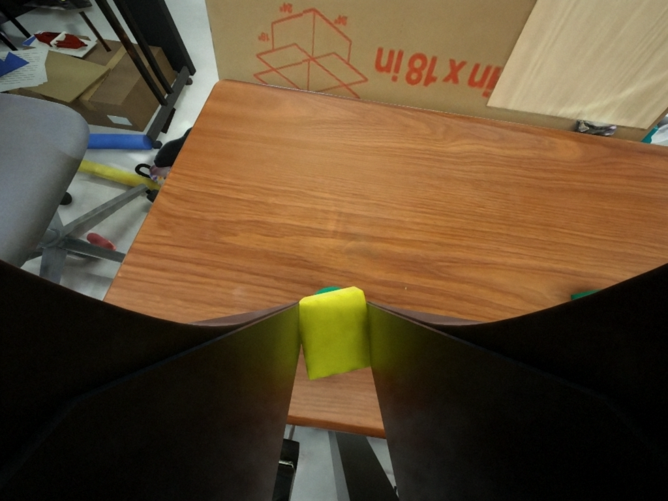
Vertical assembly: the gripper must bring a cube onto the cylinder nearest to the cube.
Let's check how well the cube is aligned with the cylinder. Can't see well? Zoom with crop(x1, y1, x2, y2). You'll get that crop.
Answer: crop(280, 260, 400, 380)
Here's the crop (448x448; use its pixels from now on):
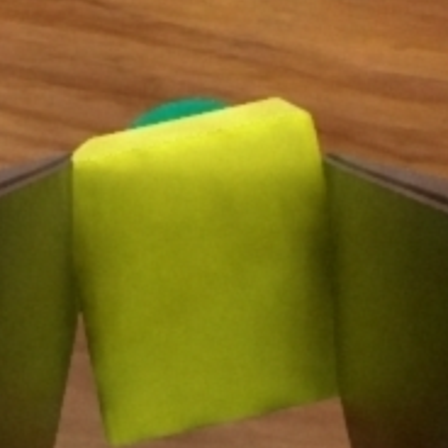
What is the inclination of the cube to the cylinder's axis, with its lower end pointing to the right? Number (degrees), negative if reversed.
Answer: +3
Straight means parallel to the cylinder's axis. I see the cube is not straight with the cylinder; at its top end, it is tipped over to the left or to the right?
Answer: It is tipped to the left.
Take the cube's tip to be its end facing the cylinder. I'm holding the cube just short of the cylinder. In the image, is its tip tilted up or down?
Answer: Up
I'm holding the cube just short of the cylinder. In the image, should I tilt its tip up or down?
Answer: Down
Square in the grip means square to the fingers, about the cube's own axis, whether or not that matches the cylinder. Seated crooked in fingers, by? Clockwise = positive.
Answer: -11°
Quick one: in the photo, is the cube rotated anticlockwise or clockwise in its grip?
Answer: It's rotated anticlockwise in its grip.
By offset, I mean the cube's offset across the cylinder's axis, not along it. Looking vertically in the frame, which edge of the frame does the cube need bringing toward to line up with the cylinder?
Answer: The top edge
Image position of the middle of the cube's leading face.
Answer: [205, 223]
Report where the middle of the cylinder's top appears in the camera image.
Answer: [198, 195]
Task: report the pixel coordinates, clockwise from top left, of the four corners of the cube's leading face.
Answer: [83, 138], [282, 95], [328, 310], [125, 355]
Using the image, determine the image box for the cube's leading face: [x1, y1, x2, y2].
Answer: [83, 95, 328, 355]
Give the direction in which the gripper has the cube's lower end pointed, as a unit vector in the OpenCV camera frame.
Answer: [-0.01, 0.09, 1.00]
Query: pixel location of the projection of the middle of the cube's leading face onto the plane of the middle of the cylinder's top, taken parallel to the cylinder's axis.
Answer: [202, 227]
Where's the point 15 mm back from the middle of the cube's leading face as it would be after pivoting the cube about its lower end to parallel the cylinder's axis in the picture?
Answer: [212, 212]
